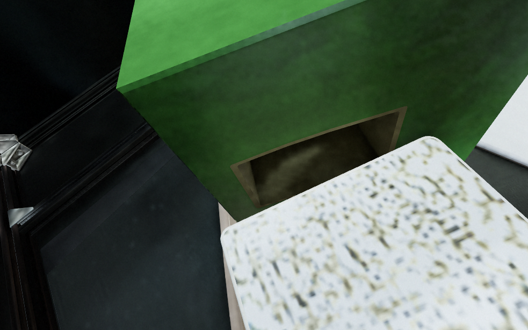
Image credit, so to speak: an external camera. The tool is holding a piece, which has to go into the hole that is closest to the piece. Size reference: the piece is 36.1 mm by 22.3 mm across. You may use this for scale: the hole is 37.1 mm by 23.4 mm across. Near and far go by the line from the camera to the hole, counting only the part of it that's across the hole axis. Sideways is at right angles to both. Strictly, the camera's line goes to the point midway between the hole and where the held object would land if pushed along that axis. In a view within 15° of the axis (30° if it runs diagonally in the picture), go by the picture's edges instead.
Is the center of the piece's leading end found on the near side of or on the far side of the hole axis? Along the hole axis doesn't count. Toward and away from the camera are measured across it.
Near side

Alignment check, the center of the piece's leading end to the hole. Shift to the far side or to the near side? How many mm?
Far side, 10.8 mm

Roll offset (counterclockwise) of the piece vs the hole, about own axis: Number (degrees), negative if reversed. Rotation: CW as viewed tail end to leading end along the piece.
-1

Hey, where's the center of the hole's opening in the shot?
(318, 165)

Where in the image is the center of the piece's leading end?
(325, 207)

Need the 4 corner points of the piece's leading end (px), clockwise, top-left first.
(216, 230), (432, 130), (399, 191), (252, 259)

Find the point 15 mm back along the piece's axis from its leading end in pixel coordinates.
(375, 291)

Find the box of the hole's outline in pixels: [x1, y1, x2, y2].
[235, 108, 400, 205]

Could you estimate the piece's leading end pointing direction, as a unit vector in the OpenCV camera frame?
[-0.34, -0.74, 0.58]

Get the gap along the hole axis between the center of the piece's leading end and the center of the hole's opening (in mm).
15.5 mm

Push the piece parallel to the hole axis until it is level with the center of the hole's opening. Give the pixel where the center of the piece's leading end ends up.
(299, 145)

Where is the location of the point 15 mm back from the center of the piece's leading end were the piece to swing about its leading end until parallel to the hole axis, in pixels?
(362, 296)
